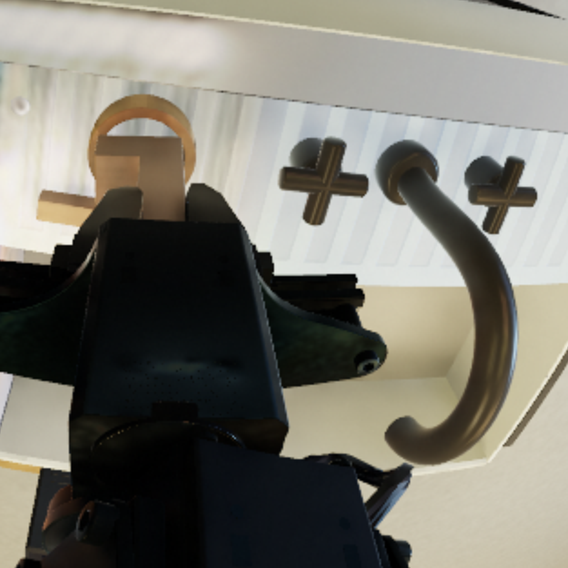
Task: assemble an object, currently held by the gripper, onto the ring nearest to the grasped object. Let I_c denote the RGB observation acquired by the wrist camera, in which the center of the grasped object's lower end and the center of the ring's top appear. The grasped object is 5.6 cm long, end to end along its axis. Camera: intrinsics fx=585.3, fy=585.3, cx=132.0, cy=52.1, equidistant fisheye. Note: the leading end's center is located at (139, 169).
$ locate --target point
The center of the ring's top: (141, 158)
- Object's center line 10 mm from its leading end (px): (138, 184)
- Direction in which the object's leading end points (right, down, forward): [0.04, -0.34, 0.94]
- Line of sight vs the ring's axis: 25 degrees
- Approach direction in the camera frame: [0.04, -0.26, 0.96]
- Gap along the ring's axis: 2.2 mm
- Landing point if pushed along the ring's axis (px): (139, 166)
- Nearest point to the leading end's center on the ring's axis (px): (141, 160)
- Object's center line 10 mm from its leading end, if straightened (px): (138, 181)
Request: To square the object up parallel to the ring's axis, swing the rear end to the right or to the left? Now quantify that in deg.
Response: 0 degrees
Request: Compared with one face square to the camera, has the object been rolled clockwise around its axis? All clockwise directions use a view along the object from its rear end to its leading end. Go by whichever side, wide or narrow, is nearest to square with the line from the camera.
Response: No
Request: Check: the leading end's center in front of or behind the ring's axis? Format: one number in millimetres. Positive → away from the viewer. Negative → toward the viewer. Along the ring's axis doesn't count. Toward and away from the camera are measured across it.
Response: 3.4
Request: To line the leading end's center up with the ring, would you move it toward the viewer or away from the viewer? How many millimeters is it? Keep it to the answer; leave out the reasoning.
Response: 3.4 mm toward
